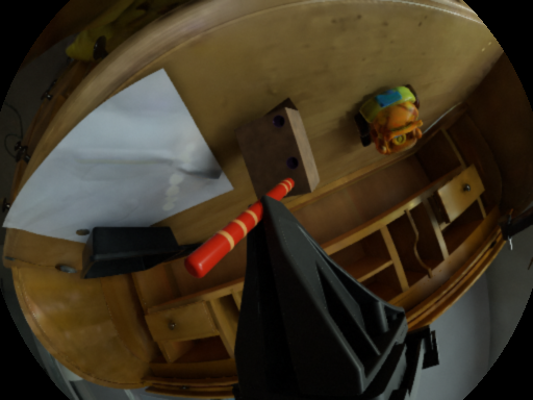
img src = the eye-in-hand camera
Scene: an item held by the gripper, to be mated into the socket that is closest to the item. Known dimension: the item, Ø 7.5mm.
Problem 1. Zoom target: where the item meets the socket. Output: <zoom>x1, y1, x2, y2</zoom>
<zoom>210, 130, 320, 240</zoom>
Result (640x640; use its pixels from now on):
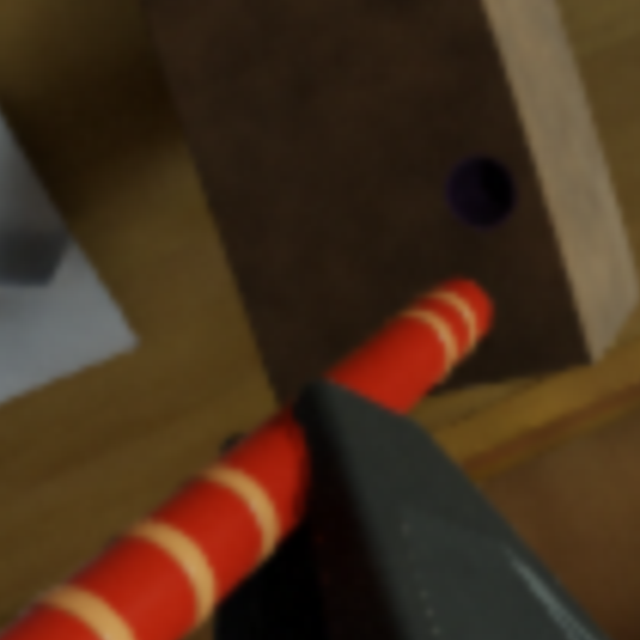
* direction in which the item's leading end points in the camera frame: [0.41, -0.35, 0.84]
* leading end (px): [462, 307]

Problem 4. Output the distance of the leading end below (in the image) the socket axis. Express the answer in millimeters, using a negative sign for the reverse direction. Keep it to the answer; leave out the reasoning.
8
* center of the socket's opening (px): [480, 192]
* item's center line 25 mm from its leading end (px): [373, 387]
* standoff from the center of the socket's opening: 20 mm

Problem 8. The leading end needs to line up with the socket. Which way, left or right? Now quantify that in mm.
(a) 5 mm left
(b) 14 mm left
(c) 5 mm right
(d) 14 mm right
a
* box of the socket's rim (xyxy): [447, 158, 514, 226]
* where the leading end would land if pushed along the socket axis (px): [514, 264]
